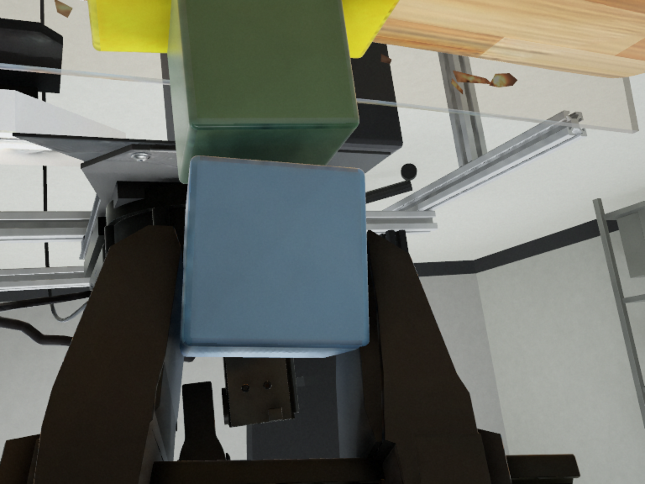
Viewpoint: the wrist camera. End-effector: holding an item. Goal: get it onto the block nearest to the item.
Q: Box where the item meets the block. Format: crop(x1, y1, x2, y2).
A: crop(140, 80, 490, 430)
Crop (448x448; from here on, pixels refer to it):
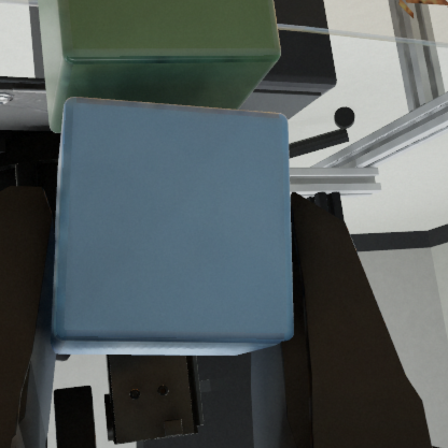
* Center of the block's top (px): [157, 100]
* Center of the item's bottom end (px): [163, 137]
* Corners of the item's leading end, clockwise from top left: [63, 92], [290, 111], [238, 171], [58, 160]
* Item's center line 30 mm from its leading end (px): [160, 349]
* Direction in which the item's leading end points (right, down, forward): [0.00, -0.97, 0.24]
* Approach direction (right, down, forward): [-0.13, -0.97, 0.20]
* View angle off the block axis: 69.9°
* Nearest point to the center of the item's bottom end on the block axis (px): [162, 138]
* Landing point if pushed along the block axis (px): [159, 99]

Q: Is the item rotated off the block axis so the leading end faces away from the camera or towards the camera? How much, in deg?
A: Away, 1.5°

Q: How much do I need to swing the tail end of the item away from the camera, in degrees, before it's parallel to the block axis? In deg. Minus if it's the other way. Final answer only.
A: 1.5

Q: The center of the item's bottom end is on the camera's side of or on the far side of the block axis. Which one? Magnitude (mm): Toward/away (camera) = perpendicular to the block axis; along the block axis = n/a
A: 0 mm

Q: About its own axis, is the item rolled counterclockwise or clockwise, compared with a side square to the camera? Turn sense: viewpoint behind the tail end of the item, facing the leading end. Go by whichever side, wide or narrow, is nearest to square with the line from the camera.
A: Clockwise

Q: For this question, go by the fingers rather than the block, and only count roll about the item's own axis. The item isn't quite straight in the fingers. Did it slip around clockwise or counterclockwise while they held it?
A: It slipped around clockwise, 5.8 degrees.

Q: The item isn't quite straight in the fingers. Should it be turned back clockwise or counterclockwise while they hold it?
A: It should be turned back counterclockwise, 5.8 degrees.

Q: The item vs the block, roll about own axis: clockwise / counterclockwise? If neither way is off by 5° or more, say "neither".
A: neither

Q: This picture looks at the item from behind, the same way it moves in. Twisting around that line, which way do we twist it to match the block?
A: Clockwise.

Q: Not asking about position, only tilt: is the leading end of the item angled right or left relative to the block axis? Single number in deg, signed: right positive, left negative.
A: 7.3
